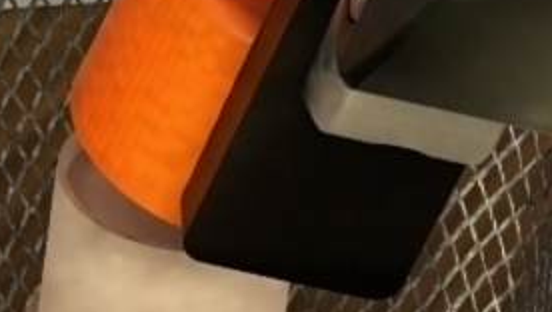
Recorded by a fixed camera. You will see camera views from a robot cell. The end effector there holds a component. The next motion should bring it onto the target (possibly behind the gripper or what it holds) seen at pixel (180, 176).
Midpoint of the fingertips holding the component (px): (272, 138)
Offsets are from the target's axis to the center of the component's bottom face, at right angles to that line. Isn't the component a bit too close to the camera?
Yes
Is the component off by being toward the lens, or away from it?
Toward the lens, 1.3 mm.
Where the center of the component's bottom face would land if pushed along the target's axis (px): (198, 186)
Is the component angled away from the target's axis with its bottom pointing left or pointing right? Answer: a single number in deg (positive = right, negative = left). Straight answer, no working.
-15
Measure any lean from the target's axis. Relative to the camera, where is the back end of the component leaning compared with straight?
Toward the camera
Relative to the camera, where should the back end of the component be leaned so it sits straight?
Away from the camera
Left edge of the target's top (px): (56, 159)
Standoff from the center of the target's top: 5.4 mm
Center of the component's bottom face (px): (204, 141)
